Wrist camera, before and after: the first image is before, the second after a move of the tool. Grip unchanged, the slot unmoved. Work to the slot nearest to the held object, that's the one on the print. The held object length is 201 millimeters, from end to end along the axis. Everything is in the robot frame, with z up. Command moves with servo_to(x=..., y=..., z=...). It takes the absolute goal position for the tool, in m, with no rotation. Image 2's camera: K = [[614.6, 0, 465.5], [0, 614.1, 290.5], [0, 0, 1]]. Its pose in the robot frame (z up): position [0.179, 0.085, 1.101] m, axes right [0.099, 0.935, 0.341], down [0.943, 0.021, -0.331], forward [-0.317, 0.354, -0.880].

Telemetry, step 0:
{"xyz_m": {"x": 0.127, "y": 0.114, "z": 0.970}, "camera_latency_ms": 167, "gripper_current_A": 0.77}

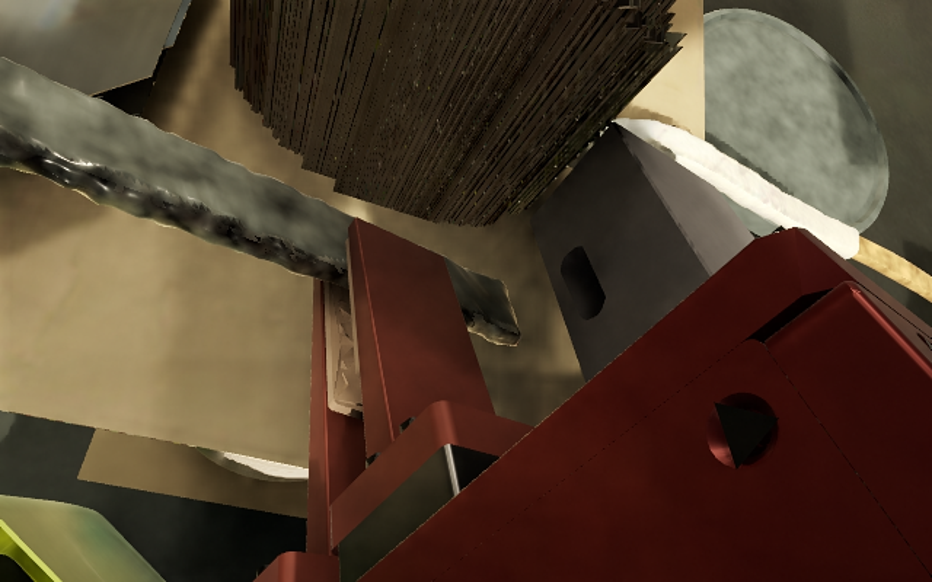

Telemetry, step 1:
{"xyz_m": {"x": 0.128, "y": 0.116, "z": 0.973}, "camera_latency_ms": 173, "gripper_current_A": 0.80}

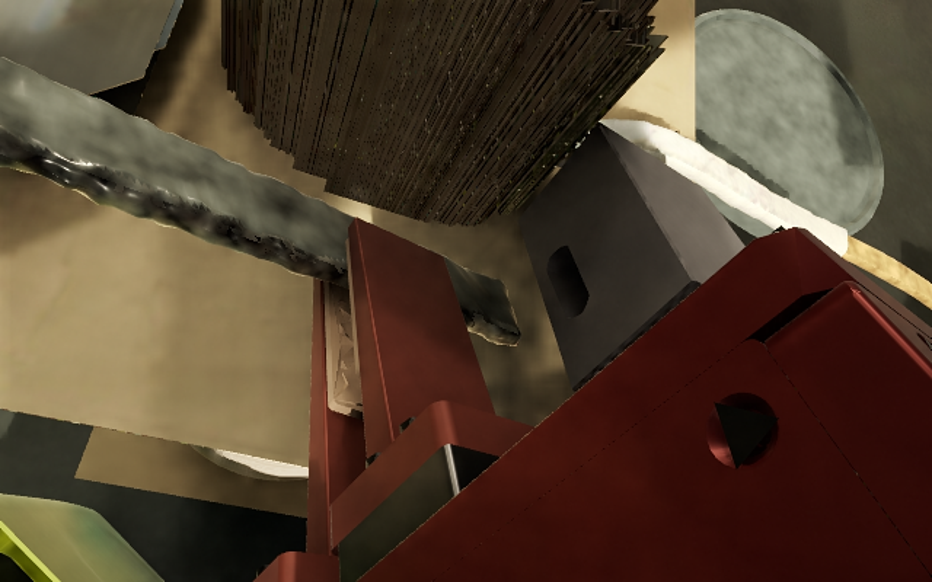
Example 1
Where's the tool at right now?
{"x": 0.128, "y": 0.116, "z": 0.973}

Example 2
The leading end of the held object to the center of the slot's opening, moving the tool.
servo_to(x=0.124, y=0.124, z=0.990)
